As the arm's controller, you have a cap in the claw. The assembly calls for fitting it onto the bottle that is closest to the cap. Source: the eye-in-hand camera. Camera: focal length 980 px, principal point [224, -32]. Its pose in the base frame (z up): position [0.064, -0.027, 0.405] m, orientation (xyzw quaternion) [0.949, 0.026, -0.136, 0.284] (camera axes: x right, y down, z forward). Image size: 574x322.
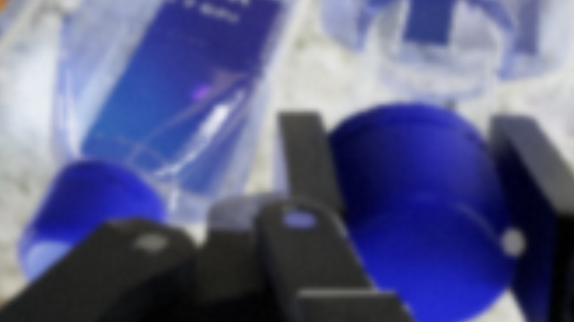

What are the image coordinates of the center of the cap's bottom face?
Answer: [399, 174]

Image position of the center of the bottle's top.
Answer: [423, 110]

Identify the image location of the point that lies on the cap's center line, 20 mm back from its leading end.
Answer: [417, 264]

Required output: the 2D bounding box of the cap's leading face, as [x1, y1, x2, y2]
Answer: [308, 102, 492, 239]

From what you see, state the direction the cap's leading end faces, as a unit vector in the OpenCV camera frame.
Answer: [0.02, -0.52, 0.86]

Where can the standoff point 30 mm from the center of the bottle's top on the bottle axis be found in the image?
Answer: [402, 236]

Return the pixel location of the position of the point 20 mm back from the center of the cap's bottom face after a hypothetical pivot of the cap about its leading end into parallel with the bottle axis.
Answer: [383, 264]

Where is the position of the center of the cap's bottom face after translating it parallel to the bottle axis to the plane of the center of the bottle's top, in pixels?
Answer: [409, 124]

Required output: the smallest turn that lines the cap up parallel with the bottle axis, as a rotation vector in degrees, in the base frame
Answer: [2, -15, 0]

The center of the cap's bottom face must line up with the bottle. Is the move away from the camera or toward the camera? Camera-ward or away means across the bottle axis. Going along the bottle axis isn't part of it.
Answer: toward

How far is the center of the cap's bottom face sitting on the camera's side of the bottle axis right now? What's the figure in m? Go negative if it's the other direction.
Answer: -0.004

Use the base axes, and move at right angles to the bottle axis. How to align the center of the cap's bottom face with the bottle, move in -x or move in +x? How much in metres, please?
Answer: +x, 0.002 m

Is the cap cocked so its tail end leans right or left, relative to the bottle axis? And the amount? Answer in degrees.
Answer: right, 15°

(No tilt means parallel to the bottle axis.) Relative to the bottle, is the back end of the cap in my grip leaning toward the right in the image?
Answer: Yes

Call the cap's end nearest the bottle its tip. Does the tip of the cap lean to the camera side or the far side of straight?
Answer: It leans to the far side, by 3°.

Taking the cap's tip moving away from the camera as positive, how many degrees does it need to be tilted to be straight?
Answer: -3°

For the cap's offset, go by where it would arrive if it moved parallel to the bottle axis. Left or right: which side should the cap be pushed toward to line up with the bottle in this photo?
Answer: right

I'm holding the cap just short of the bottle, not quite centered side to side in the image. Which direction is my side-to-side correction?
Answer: Rightward.

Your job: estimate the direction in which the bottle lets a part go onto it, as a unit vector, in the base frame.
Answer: [0.00, 0.00, -1.00]
